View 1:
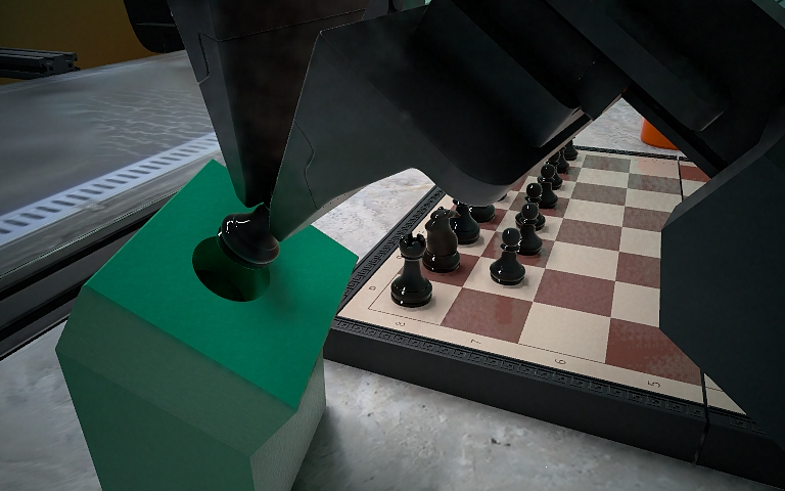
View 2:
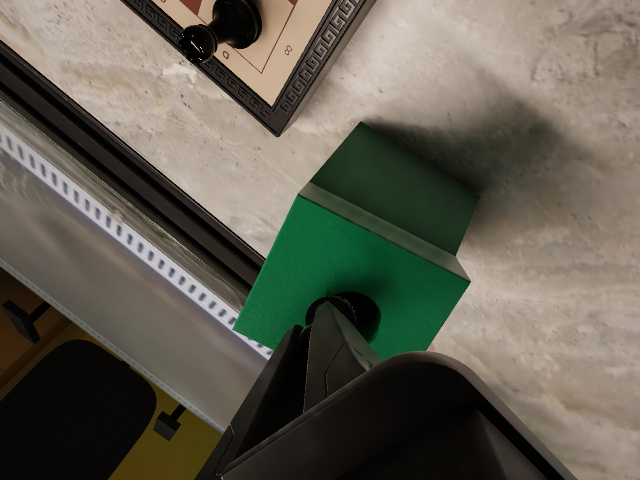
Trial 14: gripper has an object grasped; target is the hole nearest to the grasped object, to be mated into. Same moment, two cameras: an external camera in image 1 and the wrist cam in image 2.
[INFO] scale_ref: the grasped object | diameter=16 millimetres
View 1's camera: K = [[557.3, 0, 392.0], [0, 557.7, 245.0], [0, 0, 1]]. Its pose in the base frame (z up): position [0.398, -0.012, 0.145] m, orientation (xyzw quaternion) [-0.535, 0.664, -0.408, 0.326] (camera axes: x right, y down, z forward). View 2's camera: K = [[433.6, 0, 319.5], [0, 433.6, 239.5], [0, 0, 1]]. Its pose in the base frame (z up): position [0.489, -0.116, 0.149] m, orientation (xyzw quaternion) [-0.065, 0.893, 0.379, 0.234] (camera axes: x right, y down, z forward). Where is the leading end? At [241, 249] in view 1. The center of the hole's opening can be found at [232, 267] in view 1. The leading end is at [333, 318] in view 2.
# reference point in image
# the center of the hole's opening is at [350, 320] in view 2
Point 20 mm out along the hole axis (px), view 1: [267, 216]
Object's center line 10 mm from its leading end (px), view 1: [263, 221]
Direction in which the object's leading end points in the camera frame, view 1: [-0.63, 0.69, 0.35]
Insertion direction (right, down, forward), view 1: [-0.56, 0.61, 0.56]
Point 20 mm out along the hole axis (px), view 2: [347, 353]
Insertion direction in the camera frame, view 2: [0.11, -0.27, 0.96]
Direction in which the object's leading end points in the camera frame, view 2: [0.28, -0.11, 0.95]
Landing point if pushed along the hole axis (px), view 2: [334, 315]
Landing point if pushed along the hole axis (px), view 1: [238, 253]
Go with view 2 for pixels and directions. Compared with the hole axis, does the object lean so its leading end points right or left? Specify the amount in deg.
11.2° right
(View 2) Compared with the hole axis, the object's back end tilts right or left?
Left
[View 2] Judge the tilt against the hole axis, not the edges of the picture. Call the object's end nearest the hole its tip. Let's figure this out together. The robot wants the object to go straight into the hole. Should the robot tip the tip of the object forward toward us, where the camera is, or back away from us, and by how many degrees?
Forward toward us, 7.9 degrees.
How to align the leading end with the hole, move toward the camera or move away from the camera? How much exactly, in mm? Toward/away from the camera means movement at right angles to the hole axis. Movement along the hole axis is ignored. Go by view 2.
1.1 mm away
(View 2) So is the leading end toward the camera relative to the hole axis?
Yes
